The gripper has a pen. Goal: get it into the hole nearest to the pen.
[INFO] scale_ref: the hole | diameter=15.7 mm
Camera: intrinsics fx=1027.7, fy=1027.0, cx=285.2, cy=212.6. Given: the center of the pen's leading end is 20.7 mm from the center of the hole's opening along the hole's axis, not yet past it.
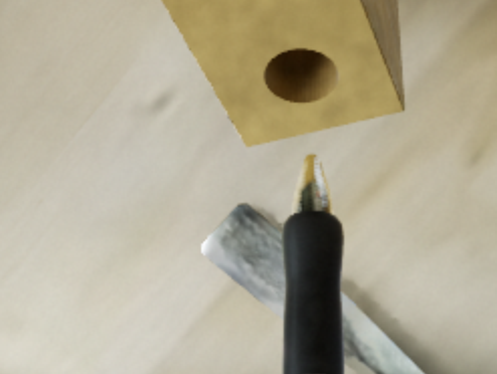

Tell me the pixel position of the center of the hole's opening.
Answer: (301, 76)
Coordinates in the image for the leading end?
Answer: (312, 156)
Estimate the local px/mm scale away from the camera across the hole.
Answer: 3.4
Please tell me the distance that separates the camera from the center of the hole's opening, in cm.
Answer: 21.9 cm
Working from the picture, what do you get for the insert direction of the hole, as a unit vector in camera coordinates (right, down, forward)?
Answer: [0.02, -0.78, 0.62]
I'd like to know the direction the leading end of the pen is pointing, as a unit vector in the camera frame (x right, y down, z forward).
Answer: [0.00, -0.92, 0.40]
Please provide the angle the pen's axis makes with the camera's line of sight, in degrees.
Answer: 63.4°
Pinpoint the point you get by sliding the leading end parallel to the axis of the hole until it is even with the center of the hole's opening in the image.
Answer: (312, 84)
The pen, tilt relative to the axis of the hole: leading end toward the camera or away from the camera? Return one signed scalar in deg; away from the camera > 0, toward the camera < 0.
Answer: -15.1
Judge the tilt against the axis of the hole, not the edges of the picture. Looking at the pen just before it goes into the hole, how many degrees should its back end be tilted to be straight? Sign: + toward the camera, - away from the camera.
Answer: +15.1°
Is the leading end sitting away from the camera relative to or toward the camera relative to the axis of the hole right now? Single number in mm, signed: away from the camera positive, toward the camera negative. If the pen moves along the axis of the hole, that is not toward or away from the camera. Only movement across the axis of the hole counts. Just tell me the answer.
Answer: 2.1
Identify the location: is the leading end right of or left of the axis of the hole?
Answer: right
